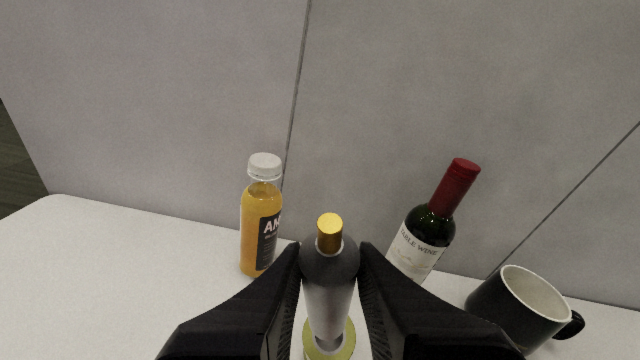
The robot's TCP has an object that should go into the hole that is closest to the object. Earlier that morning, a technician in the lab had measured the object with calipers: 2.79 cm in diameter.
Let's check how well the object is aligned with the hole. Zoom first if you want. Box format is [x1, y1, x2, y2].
[230, 220, 370, 360]
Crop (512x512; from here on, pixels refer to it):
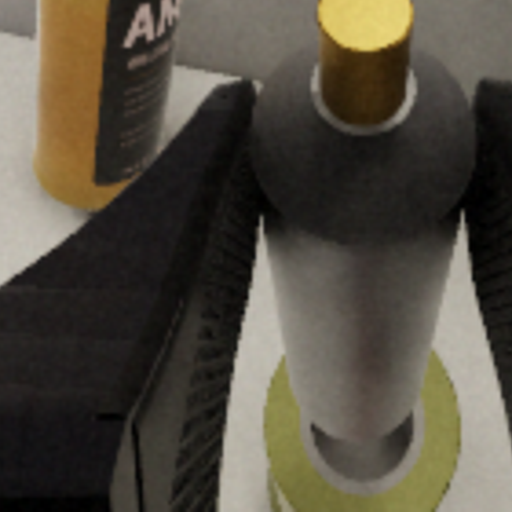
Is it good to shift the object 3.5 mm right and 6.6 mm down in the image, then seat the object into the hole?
No. That move goes the wrong way. Move the object 3.5 mm right and 6.6 mm up in the image. Then slide it straight in.
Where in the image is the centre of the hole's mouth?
(362, 418)
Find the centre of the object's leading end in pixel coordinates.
(355, 361)
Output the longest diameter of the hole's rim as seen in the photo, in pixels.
122 px
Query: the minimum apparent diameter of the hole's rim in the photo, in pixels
103 px
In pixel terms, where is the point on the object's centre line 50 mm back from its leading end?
(358, 272)
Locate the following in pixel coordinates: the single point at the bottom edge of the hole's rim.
(363, 481)
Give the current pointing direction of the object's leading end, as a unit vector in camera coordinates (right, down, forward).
[0.01, 0.71, 0.70]
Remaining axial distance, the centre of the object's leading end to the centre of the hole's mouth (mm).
Can't tell exactly when looking along the axis: probably 57 to 86 mm. A look from the side would settle it.
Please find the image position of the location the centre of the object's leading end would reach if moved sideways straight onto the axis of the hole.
(371, 326)
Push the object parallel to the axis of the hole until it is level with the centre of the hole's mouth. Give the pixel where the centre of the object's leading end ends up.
(350, 446)
